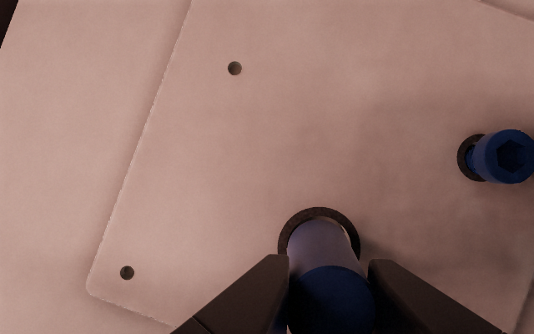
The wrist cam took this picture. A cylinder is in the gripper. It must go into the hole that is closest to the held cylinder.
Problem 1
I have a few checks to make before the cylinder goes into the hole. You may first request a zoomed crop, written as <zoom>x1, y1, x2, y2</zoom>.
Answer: <zoom>230, 190, 370, 330</zoom>
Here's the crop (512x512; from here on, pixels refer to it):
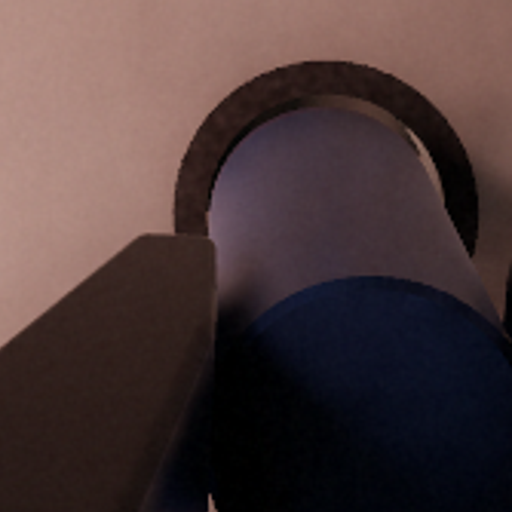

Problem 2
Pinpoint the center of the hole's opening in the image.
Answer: (325, 213)

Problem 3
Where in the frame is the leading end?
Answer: (323, 217)

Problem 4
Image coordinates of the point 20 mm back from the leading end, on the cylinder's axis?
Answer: (339, 288)

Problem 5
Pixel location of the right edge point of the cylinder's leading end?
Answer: (437, 218)

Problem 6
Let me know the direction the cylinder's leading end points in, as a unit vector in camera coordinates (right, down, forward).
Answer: [0.04, -0.07, 1.00]

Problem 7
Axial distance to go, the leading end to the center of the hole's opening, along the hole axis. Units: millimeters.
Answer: Unclear when looking along the axis: roughly 0 to 7 mm. A look from the side would settle it.

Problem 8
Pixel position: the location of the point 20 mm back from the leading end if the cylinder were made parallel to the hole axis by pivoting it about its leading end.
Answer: (349, 260)

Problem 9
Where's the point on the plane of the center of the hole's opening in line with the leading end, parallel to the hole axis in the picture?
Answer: (319, 211)

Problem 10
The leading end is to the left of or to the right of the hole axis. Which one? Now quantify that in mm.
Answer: 0 mm

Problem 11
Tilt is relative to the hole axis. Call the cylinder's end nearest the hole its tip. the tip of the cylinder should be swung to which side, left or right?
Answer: left

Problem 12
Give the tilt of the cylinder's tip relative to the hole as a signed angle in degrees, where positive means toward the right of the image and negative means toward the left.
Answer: +1.7°

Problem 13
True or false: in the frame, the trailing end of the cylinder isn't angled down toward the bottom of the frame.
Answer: False

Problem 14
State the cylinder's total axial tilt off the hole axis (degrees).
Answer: 5.2 degrees
